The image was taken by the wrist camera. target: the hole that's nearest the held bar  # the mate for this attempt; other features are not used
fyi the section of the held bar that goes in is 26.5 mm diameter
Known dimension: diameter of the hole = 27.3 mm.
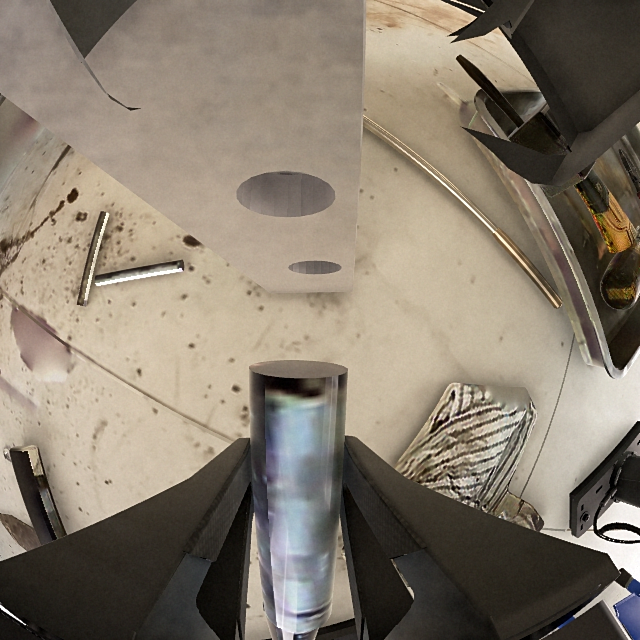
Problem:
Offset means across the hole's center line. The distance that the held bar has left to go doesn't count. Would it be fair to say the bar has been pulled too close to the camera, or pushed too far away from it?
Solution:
pushed
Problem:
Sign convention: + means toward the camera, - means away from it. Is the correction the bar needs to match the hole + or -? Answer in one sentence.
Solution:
The correction is +.
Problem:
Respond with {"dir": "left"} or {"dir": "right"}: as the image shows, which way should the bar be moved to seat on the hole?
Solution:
{"dir": "left"}
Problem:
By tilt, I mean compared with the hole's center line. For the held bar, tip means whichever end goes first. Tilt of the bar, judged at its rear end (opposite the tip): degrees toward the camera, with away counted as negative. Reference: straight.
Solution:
-7°
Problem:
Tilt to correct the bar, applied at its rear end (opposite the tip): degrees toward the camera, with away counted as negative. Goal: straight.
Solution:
7°
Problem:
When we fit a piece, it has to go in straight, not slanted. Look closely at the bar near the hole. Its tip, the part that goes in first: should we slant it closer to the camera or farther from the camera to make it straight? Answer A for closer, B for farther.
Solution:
B
